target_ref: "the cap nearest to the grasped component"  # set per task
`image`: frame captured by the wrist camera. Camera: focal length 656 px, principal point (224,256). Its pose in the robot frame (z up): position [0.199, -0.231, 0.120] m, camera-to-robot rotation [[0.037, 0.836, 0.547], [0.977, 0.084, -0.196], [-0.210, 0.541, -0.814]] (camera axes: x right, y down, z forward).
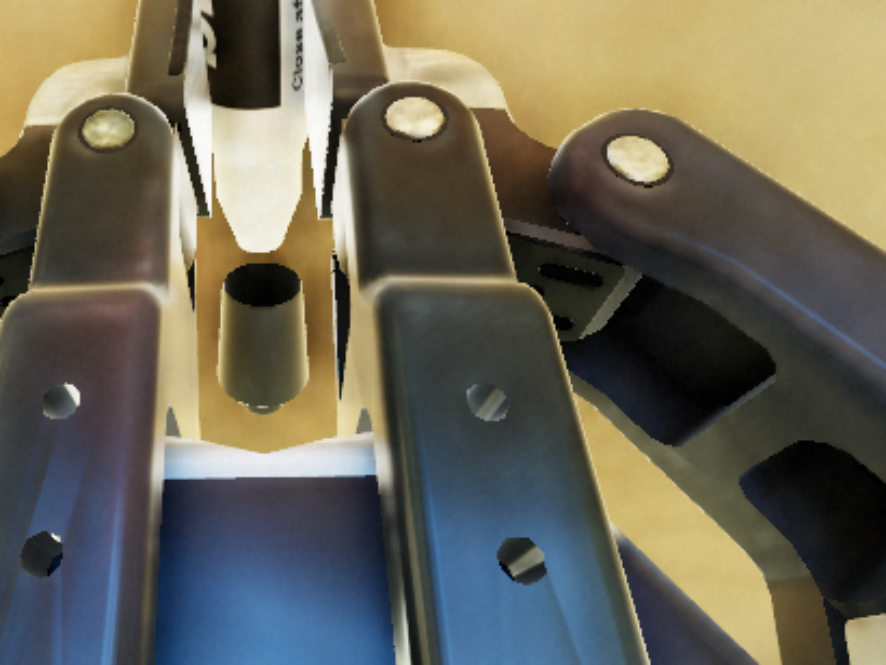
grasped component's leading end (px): (260,239)
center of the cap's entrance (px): (262,284)
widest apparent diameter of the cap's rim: 77 px
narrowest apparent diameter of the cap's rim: 44 px
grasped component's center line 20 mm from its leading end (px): (256,138)
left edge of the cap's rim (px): (224,284)
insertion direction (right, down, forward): [0.04, 0.84, 0.54]
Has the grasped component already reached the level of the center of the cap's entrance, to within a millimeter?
no
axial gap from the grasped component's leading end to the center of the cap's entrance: 11.4 mm
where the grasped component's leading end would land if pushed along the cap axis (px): (260,290)
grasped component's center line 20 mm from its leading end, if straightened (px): (259,135)
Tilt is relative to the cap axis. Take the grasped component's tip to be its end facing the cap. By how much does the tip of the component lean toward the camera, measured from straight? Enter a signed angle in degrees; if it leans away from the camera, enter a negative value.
-3°
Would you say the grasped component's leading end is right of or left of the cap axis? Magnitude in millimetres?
left, 0.3 mm
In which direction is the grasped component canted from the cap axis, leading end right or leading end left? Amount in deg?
right, 1 deg
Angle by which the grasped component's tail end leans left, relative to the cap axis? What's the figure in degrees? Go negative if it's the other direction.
+1
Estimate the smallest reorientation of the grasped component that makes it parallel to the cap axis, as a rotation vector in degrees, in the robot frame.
[0, -3, -1]
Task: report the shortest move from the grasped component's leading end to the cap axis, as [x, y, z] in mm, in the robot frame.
[0.0, 0.0, -2.1]
